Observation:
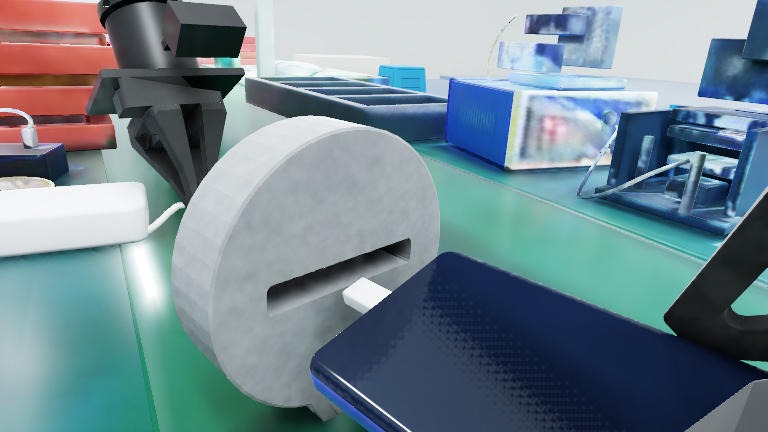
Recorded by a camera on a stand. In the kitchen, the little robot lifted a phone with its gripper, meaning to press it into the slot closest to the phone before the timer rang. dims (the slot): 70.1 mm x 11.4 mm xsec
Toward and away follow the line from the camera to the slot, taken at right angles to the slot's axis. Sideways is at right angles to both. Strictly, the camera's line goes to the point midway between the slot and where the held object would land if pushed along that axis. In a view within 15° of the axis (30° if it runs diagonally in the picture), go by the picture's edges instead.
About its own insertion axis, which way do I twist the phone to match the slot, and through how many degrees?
Clockwise, through 15.2 degrees.

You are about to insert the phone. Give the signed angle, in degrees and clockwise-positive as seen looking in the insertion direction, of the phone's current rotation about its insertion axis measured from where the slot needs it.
-15.2°

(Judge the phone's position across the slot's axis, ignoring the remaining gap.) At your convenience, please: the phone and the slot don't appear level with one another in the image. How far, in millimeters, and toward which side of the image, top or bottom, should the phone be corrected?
Toward the top, 5 mm
